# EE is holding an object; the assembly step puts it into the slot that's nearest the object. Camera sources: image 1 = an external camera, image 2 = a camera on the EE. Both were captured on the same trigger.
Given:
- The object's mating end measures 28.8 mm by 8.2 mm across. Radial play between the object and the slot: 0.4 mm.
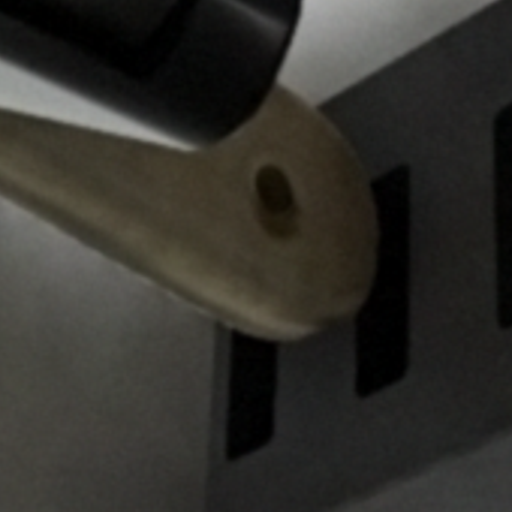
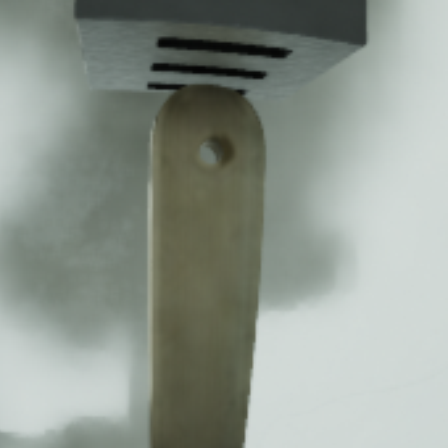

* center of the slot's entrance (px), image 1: (382, 278)
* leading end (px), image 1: (356, 262)
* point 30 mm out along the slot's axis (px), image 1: (192, 183)
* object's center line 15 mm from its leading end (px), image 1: (269, 212)
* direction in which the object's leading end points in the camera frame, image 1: [0.68, 0.46, 0.57]
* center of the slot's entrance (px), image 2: (209, 70)
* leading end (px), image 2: (208, 87)
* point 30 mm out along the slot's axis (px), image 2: (205, 182)
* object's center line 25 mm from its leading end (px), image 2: (207, 180)
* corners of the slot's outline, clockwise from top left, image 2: (151, 62), (269, 72), (261, 79), (150, 70)
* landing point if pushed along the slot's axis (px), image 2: (208, 70)
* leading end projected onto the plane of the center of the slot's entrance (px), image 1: (384, 276)
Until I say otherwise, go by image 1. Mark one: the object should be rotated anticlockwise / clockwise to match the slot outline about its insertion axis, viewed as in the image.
anticlockwise
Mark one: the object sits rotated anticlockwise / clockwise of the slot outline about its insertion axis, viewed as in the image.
clockwise
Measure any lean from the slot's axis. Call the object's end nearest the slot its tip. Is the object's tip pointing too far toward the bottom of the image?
Yes
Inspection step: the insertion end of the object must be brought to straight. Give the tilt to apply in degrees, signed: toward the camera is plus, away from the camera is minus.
4°
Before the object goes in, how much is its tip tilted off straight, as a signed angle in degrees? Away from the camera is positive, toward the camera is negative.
+4°
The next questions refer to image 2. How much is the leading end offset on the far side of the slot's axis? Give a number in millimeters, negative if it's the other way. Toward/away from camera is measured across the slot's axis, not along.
0
